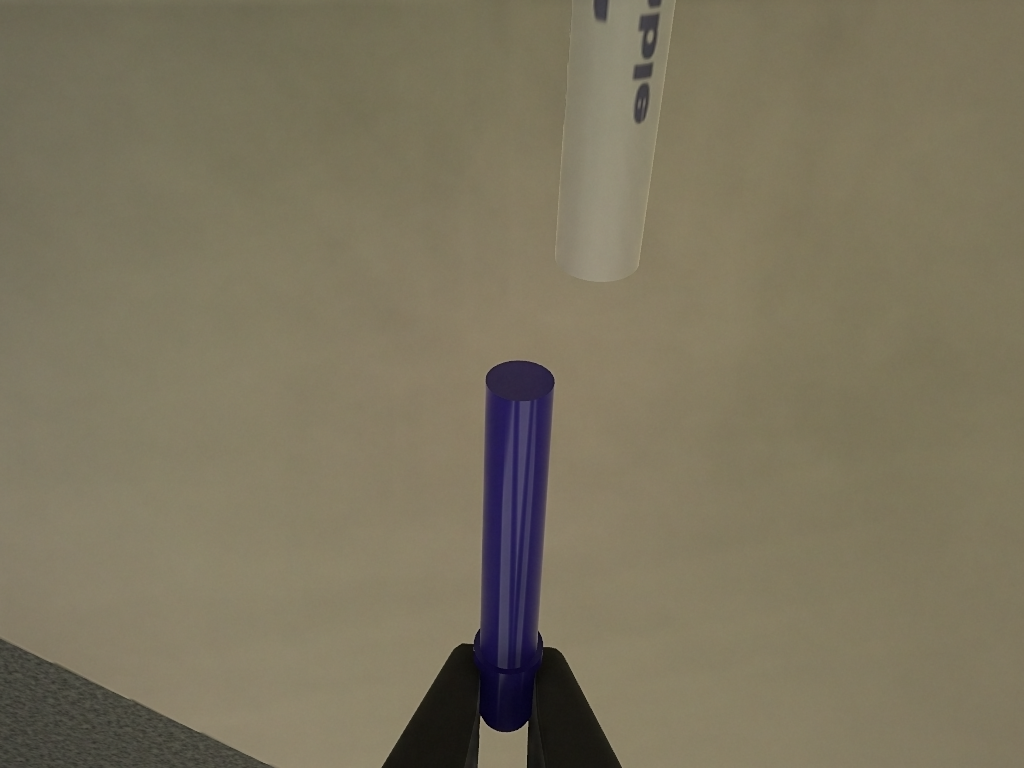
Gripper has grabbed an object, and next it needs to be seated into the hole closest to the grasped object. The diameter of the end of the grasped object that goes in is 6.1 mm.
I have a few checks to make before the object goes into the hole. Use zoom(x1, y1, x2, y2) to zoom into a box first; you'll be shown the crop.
zoom(210, 230, 700, 720)
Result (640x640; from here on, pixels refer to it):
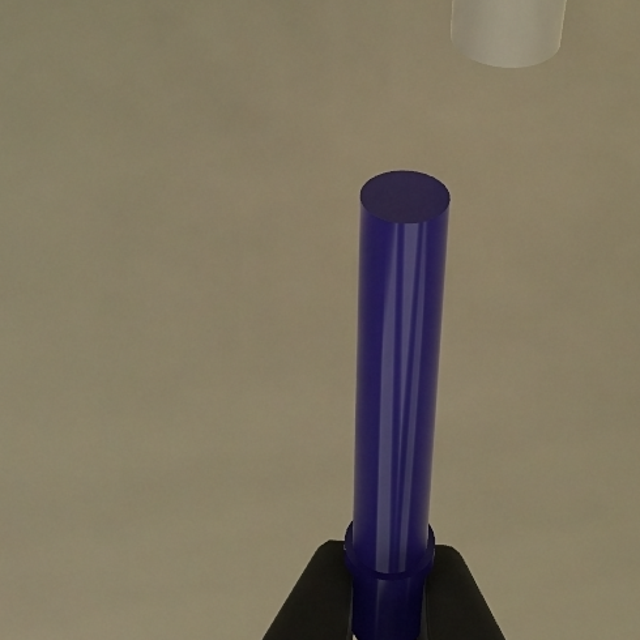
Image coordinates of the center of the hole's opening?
(505, 37)
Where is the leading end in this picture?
(405, 196)
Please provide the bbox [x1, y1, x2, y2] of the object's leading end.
[359, 170, 450, 223]
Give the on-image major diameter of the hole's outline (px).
92 px
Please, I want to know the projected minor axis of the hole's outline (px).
48 px
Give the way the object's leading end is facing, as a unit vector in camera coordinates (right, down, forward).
[0.03, -0.80, -0.59]
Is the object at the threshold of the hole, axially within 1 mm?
No
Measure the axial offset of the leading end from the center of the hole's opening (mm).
3.2 mm
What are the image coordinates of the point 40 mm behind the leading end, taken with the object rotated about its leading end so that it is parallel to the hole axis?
(391, 541)
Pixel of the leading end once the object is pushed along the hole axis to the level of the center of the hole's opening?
(406, 157)
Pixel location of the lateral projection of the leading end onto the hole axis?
(501, 73)
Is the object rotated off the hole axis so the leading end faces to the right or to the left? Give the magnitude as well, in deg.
0°
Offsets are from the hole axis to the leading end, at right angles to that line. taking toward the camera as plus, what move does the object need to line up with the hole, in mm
-15.4 mm
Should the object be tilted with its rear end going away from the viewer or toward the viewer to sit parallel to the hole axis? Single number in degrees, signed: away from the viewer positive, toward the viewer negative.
4
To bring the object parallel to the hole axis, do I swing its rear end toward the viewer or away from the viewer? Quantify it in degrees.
Away, 4°
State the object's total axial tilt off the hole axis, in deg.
4°
